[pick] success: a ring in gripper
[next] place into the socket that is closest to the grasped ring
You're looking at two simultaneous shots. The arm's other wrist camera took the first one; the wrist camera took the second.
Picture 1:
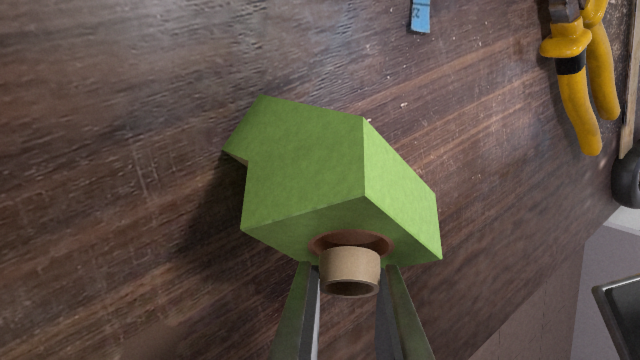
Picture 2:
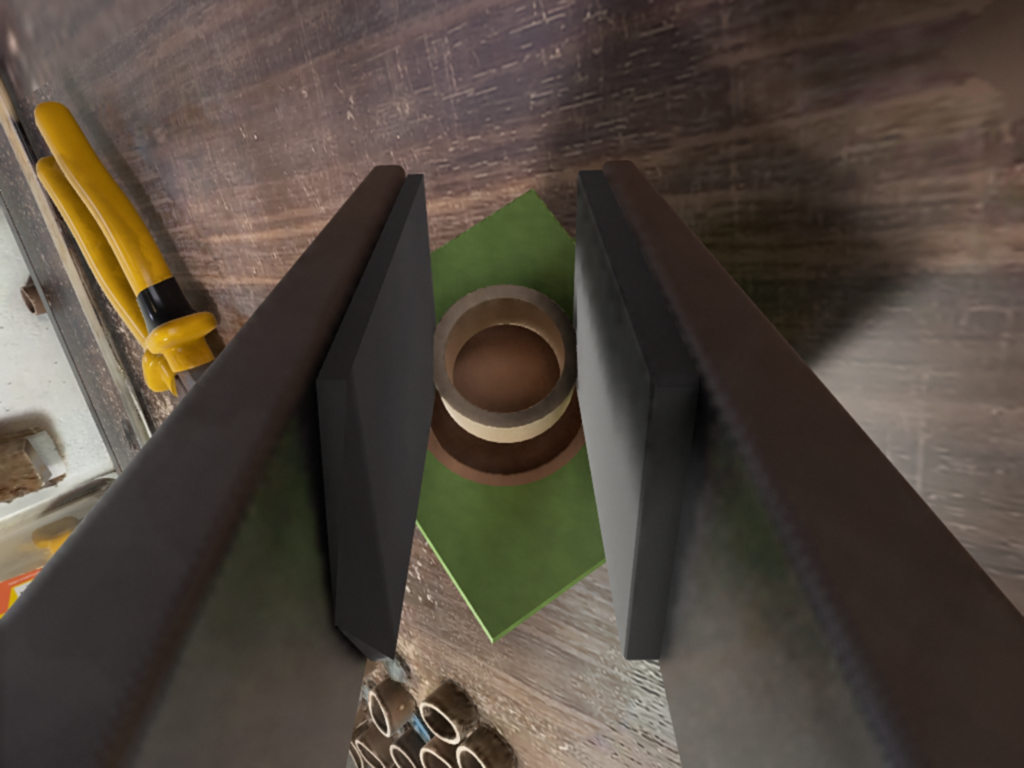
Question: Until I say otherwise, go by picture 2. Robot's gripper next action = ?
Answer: It's lined up and straight, so slide it straight in.
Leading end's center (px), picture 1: (349, 257)
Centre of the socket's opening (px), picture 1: (350, 247)
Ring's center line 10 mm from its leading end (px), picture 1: (349, 286)
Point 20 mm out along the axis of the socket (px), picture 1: (351, 306)
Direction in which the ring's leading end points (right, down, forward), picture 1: [0.04, -0.87, 0.49]
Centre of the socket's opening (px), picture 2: (504, 390)
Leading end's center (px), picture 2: (506, 375)
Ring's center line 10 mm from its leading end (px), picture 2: (504, 356)
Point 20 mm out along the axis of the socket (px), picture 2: (499, 355)
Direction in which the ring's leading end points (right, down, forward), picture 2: [0.01, 0.26, 0.97]
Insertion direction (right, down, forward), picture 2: [0.02, 0.23, 0.97]
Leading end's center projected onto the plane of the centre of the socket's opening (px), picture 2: (507, 380)
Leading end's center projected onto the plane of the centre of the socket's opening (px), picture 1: (349, 249)
